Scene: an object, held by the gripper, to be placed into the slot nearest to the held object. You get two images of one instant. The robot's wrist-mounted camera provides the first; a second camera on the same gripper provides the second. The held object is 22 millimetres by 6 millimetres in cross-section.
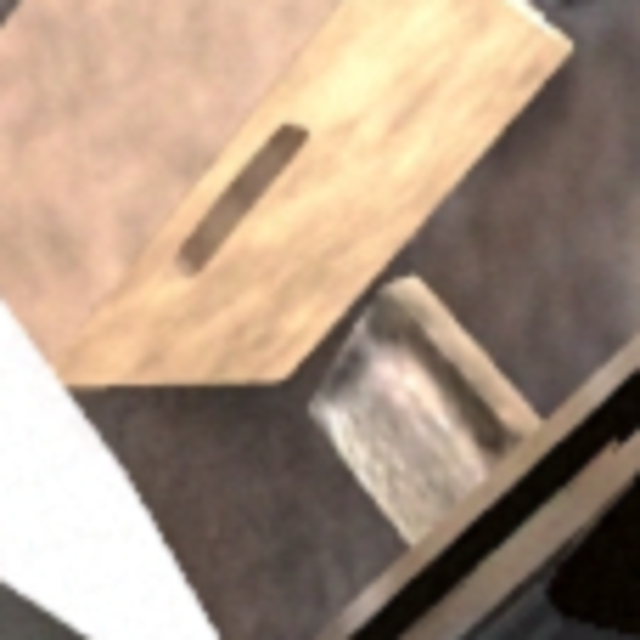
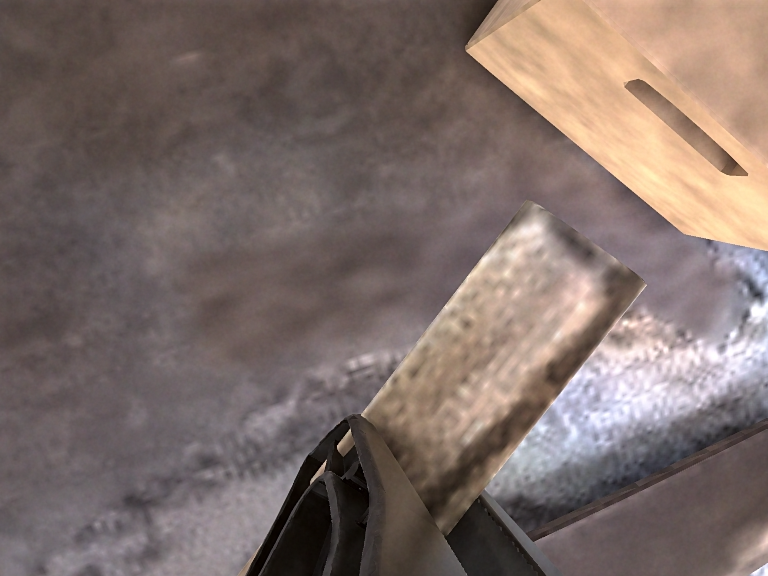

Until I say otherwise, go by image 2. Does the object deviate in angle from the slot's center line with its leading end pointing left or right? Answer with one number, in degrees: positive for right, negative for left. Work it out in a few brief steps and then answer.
Leading end at (585, 241)
30 mm back along its center line: (466, 392)
If it were straight, that would be at (468, 393)
The difference has a component of 1.7 px left
At about 6.43 px/mm, that's 1.7 / 6.43 = 0.3 mm
Its back end leans asin(0.3 / 30) = 1° that way, so its leading end points right
Final answer: 1
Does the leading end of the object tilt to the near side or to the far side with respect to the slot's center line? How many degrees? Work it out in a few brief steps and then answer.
Leading end at (585, 241)
30 mm back along its center line: (466, 392)
If it were straight, that would be at (468, 393)
The difference has a component of 0.6 px to the near side
At about 0.92 px/mm, that's 0.6 / 0.92 = 0.7 mm
Its back end leans asin(0.7 / 30) = 1° that way, so its leading end points to the far side
Final answer: 1° to the far side
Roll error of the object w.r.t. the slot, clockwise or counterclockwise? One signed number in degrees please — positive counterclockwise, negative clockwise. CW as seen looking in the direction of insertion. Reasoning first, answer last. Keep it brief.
Across its leading end, its midline runs from (527, 200) to (645, 283)
Matched to the slot, that would run from (533, 197) to (635, 282)
So it's rolled about 23° counterclockwise
Final answer: 23
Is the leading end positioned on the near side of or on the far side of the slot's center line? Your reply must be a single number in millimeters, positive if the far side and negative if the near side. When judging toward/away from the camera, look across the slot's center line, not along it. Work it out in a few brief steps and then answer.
Image 2: leading end at (585, 241), slot at (686, 129)
Image 1: leading end at (358, 346), slot at (234, 204)
Let g be the gap along the axis, d the offset away from image 2's camera, and s the offset to the right in image 2
s ≈ -1.8 mm
In image 2 it looks 20.8 mm out along the axis: 0.94 g + 0.34 d = 20.8
In image 1 it looks 0.1 mm across the axis (right is positive): 0.72 d + 0.7 s = 0.1
Solving: g = 21.4 mm, d = 1.9 mm
Final answer: 1.9
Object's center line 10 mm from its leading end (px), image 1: (414, 415)
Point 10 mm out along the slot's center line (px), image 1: (287, 266)
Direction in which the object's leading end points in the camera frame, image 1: [-0.62, -0.71, 0.32]
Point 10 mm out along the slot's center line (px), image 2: (644, 184)
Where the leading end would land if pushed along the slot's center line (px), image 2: (673, 126)
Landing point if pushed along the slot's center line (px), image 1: (242, 212)
